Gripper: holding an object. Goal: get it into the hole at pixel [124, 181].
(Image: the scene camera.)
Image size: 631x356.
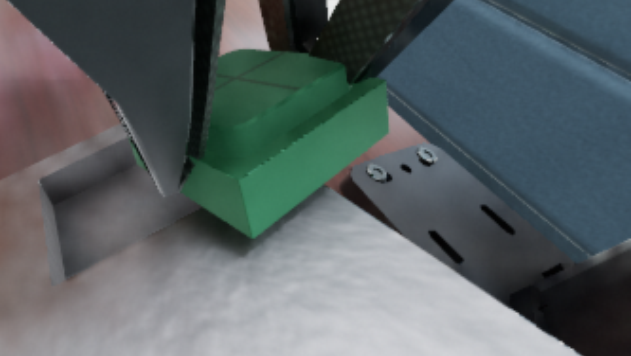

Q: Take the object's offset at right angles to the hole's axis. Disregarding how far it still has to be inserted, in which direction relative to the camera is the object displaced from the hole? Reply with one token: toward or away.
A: toward
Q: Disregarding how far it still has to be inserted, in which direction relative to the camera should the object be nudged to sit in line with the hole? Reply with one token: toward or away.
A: away
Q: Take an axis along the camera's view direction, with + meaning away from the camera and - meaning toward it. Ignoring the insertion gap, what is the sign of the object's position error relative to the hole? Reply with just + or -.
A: -
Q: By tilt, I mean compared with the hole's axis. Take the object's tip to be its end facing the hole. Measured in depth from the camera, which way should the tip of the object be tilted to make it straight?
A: Away from the camera
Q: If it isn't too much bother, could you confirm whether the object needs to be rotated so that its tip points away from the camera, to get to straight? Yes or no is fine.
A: Yes
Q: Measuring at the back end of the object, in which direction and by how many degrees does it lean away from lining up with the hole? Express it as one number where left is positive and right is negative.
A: -3°
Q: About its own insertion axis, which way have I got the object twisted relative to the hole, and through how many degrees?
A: Counterclockwise, through 13 degrees.
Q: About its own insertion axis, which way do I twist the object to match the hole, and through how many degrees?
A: Clockwise, through 13 degrees.
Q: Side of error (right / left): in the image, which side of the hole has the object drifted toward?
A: Right
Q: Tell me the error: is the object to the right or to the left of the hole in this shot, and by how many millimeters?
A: To the right, 25.1 millimeters
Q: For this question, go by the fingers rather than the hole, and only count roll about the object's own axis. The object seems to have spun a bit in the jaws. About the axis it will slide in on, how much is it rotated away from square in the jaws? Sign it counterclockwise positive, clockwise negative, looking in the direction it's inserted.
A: 12°
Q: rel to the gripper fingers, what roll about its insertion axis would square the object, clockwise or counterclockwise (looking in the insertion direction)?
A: clockwise
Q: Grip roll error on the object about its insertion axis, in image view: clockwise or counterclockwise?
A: counterclockwise
